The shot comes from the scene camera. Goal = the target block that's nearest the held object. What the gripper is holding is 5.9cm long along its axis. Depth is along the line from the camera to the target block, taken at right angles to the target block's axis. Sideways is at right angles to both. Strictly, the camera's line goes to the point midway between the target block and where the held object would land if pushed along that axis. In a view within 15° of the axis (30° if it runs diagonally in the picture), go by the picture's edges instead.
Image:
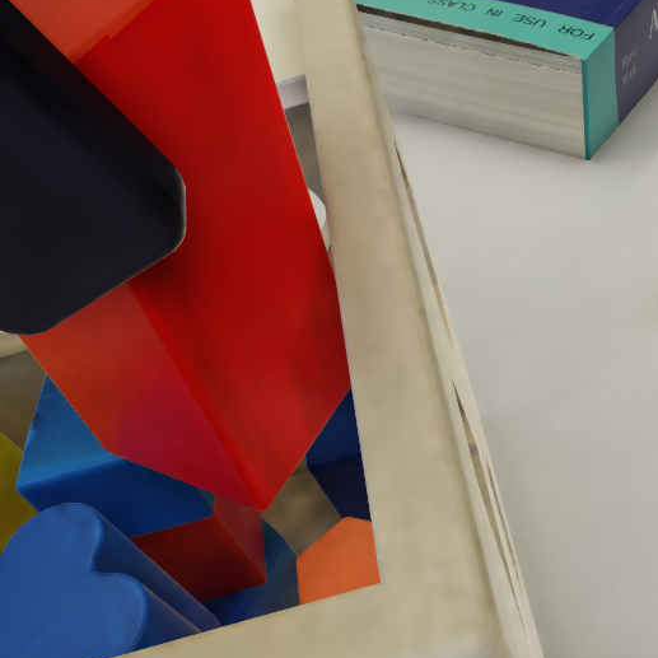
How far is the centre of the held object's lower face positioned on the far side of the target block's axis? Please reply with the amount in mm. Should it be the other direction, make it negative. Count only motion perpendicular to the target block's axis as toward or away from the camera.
0.2
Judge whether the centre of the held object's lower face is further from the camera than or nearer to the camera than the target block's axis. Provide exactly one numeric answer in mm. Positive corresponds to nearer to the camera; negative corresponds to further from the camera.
-0.2
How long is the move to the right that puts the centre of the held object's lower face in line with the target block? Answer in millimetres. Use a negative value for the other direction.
-0.2
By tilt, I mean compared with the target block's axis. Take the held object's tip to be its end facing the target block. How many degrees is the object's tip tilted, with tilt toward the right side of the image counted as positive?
-5°
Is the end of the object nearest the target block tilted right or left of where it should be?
left
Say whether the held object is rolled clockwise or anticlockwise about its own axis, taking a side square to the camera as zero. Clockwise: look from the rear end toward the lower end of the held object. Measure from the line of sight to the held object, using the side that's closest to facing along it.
Anticlockwise
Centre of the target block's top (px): (352, 570)
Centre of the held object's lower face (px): (239, 410)
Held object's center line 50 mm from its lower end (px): (69, 88)
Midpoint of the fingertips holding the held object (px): (133, 143)
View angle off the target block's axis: 33°
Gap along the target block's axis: 54.3 mm
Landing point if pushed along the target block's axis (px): (353, 568)
